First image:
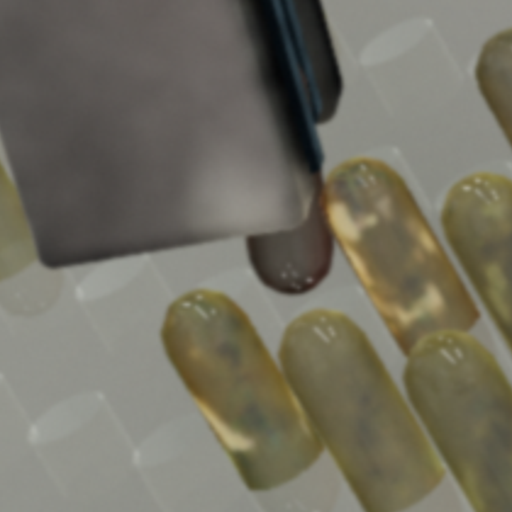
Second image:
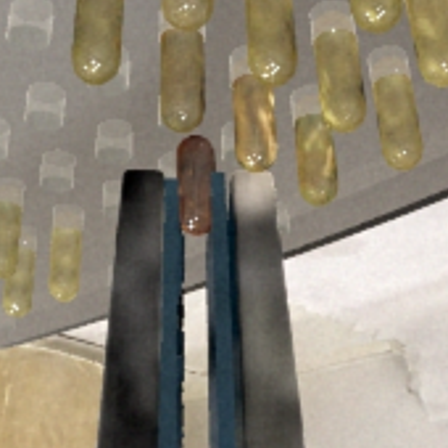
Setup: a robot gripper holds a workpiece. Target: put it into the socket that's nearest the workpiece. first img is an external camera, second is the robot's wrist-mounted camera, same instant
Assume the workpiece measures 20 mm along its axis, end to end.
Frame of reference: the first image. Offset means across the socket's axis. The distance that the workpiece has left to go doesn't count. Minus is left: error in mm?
-0.8 mm
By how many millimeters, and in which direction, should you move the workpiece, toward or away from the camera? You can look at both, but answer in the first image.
2.4 mm away from the camera
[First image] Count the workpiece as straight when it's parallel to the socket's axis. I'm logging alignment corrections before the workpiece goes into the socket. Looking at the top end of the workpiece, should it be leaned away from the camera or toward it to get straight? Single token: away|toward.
away
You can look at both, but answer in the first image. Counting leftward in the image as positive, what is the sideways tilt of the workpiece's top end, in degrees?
-18°
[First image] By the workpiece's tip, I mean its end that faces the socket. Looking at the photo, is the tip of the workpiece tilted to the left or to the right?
To the left.
